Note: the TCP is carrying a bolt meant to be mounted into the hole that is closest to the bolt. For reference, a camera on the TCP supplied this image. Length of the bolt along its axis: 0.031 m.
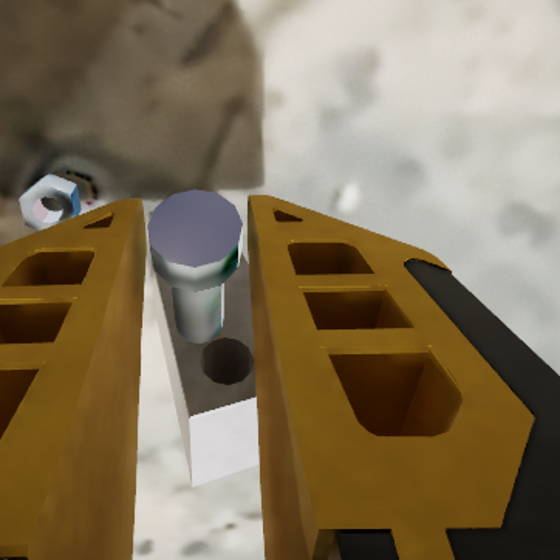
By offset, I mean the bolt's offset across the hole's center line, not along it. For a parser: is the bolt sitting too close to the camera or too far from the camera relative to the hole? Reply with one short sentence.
It is too close to the camera.
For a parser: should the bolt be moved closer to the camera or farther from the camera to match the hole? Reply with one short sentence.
It should be moved farther from the camera.
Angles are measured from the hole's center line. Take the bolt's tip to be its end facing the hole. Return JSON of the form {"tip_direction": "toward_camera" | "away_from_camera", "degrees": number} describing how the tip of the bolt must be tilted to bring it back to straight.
{"tip_direction": "toward_camera", "degrees": 16}
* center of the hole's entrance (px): (226, 359)
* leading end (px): (199, 318)
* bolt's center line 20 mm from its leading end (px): (196, 262)
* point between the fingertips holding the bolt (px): (195, 211)
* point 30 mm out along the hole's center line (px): (225, 250)
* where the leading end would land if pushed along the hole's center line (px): (201, 367)
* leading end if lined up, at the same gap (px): (225, 311)
